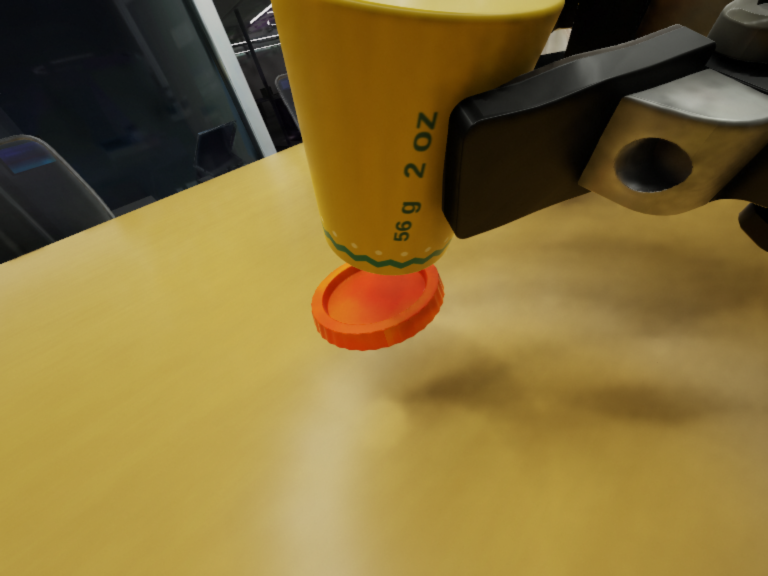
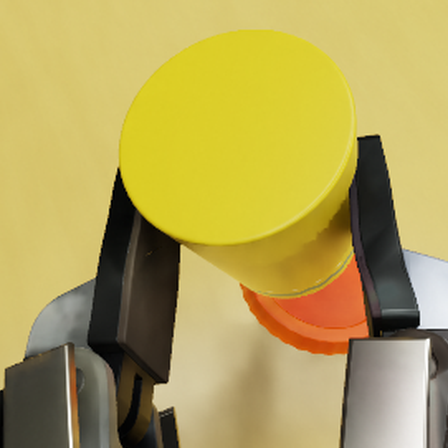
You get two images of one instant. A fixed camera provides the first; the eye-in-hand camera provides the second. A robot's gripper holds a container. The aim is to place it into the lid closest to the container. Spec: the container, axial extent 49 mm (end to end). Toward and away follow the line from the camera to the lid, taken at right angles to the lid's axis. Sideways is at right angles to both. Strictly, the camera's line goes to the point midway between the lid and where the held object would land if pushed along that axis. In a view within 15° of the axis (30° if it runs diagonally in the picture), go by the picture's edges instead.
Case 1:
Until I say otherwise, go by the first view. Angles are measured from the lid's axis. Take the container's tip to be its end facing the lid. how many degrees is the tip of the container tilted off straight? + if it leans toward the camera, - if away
-20.5°

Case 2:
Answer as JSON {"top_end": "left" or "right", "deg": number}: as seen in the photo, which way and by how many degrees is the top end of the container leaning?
{"top_end": "right", "deg": 14.2}

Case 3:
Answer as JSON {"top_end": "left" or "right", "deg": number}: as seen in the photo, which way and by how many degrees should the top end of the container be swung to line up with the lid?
{"top_end": "left", "deg": 14.2}

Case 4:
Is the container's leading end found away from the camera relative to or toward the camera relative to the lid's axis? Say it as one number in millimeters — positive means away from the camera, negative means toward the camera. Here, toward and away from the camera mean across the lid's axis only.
-15.2

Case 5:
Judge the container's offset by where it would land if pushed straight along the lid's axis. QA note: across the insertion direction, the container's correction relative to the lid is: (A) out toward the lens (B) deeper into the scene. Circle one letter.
B

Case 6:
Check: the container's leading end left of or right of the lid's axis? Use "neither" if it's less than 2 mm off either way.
Right

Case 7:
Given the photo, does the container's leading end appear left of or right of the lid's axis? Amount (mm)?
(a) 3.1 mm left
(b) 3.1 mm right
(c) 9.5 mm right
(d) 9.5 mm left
c
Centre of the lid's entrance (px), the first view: (373, 285)
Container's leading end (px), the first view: (387, 226)
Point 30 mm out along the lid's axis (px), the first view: (348, 209)
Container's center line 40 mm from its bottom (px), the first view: (407, 47)
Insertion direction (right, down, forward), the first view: [0.23, 0.77, 0.59]
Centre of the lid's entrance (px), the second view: (326, 264)
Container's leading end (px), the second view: (288, 229)
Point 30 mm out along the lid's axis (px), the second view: (353, 205)
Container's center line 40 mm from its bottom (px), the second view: (245, 152)
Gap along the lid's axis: 28.1 mm
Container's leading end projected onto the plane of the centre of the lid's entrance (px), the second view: (271, 283)
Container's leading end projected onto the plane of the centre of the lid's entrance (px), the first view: (407, 303)

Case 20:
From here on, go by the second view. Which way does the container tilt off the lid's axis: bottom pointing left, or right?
Right

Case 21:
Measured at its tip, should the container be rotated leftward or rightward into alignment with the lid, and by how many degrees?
Leftward, 15.9°
